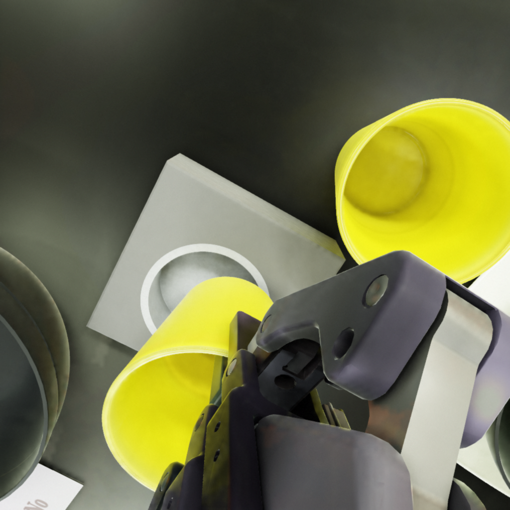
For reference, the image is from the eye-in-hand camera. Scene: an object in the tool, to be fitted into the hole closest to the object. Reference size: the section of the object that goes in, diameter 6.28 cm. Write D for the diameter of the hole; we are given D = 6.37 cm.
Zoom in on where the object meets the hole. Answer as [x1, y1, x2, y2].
[70, 130, 360, 420]
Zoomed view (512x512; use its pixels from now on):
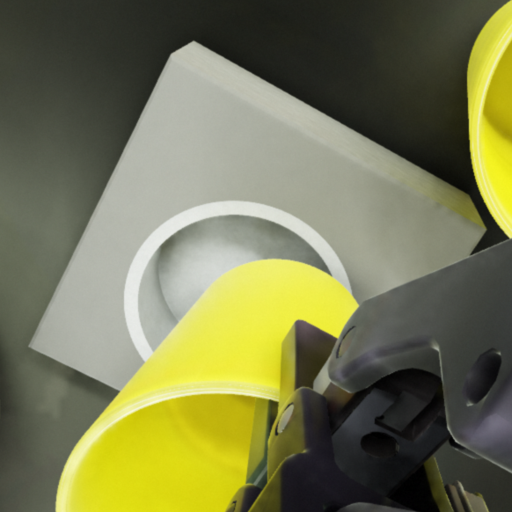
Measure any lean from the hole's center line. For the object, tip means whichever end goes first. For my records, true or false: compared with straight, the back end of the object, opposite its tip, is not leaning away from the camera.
False
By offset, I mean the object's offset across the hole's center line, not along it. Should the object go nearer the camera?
Yes
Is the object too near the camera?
No
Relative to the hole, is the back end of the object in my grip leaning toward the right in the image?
No
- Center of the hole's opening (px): (238, 310)
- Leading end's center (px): (280, 336)
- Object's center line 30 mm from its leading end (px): (267, 392)
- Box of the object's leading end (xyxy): [193, 257, 367, 408]
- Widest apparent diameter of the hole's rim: 203 px
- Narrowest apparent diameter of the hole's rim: 182 px
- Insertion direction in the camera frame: [0.02, -0.32, 0.95]
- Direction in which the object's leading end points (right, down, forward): [0.07, -0.38, 0.92]
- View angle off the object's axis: 32°
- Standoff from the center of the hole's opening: 4 mm
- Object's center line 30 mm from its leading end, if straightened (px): (271, 386)
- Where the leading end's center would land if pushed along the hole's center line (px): (281, 330)
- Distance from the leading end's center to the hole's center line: 15 mm
